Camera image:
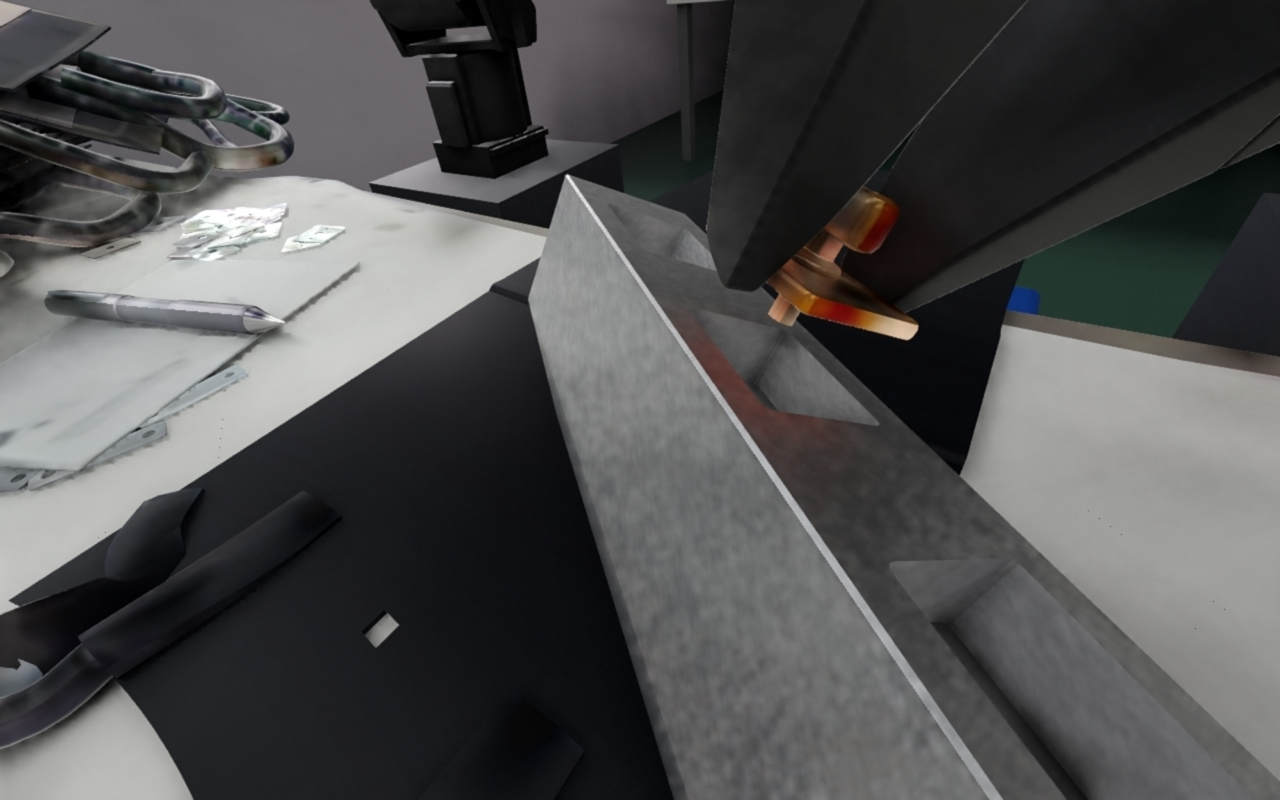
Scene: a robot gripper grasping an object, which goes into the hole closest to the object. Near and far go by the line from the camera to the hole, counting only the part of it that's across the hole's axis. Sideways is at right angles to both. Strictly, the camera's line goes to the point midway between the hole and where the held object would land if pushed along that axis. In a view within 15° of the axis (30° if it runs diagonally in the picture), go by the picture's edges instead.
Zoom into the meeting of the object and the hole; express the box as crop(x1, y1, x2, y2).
crop(520, 70, 990, 540)
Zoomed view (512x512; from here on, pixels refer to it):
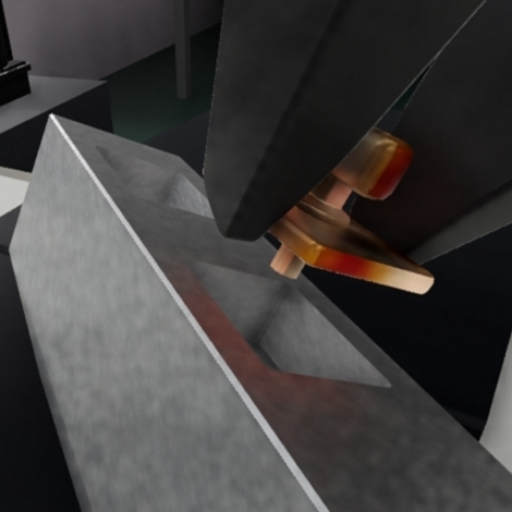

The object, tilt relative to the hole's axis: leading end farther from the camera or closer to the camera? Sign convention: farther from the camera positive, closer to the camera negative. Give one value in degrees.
-1

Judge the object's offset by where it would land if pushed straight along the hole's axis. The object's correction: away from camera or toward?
Away from the camera.

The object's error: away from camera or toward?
Toward the camera.

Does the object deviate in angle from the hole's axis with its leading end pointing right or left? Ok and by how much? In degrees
0 degrees

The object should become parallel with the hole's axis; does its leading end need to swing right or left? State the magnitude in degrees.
0 degrees

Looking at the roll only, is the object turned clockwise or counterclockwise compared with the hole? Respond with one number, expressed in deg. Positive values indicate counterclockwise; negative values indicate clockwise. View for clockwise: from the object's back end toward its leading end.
3

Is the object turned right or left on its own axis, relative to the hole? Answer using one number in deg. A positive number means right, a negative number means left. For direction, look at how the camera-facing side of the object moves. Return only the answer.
3

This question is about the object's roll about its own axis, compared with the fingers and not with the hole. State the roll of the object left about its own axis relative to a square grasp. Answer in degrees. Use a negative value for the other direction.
-4
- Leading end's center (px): (283, 270)
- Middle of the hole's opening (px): (281, 318)
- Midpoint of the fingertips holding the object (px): (303, 226)
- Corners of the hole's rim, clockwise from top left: (180, 257), (291, 283), (395, 388), (267, 369)
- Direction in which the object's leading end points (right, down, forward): [-0.38, 0.79, 0.48]
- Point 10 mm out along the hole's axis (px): (320, 253)
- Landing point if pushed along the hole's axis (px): (259, 312)
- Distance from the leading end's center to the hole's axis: 3.4 mm
